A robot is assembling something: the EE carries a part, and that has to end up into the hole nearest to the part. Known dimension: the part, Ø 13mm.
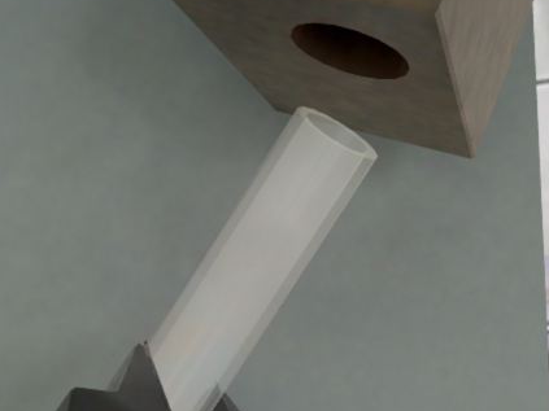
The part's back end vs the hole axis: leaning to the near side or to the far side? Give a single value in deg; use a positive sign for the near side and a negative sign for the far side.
-1
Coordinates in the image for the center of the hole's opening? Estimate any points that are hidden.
[348, 52]
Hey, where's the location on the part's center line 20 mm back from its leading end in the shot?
[258, 255]
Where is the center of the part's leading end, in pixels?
[337, 133]
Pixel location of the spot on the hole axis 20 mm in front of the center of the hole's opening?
[293, 203]
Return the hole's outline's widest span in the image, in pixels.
125
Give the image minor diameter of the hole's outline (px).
42
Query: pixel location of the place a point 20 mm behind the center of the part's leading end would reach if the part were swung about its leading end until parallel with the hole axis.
[287, 269]
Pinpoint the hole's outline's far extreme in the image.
[342, 71]
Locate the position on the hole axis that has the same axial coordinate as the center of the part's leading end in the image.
[327, 111]
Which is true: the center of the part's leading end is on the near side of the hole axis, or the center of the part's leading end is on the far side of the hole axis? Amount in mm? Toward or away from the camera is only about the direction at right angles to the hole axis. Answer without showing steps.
9.3 mm to the far side
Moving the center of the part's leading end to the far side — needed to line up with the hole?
no
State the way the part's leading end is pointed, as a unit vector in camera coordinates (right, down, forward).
[0.54, -0.84, -0.07]
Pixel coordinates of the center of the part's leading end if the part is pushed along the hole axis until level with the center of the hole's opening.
[356, 79]
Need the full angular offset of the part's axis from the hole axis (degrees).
13
